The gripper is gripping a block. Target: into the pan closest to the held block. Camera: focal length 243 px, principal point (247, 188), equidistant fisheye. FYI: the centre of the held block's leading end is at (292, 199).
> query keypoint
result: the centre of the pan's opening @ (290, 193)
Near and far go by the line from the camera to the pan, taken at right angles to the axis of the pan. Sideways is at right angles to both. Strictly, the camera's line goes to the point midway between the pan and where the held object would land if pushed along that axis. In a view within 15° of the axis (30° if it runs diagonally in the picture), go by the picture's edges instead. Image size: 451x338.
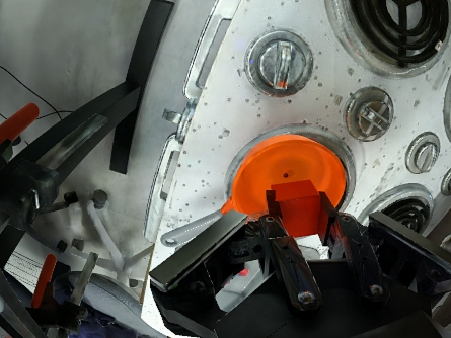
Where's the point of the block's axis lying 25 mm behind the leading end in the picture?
(297, 216)
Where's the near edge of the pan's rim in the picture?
(273, 146)
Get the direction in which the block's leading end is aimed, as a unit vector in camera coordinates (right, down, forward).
[0.02, -0.39, 0.92]
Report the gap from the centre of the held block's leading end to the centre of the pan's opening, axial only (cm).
0.78 cm
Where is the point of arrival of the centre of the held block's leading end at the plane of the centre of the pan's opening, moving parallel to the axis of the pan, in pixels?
(290, 193)
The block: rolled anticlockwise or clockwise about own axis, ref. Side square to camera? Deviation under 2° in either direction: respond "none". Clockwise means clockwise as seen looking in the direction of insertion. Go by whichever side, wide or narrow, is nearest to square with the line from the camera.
clockwise
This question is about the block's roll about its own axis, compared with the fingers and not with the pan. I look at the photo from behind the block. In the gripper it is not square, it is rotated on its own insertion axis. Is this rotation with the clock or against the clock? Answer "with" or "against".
against
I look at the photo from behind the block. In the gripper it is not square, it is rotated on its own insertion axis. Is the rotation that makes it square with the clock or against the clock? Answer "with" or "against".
with
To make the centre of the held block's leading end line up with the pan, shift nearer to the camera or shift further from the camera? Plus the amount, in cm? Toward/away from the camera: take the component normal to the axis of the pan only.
0.00 cm
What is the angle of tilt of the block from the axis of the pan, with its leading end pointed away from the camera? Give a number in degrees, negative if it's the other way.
13
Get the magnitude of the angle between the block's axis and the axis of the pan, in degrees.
13°
